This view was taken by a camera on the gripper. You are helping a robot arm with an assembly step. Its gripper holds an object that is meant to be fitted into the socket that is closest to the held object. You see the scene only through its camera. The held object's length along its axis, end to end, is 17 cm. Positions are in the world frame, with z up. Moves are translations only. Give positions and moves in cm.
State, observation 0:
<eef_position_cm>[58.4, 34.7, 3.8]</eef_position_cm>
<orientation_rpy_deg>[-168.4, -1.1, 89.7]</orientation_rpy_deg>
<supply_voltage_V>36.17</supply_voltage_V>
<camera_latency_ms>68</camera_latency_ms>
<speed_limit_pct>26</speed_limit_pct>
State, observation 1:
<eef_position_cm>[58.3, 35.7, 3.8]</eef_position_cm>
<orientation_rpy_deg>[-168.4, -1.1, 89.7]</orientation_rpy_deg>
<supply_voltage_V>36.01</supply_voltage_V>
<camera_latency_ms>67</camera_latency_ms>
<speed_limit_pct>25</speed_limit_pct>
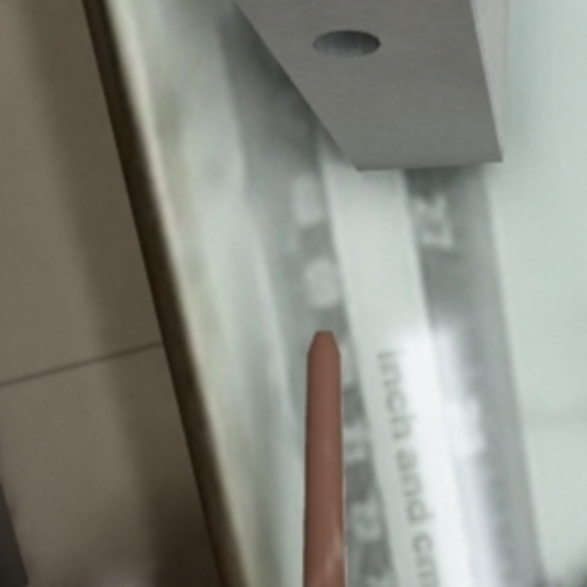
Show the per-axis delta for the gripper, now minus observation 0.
[-0.1, 1.0, 0.0]
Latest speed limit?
25%
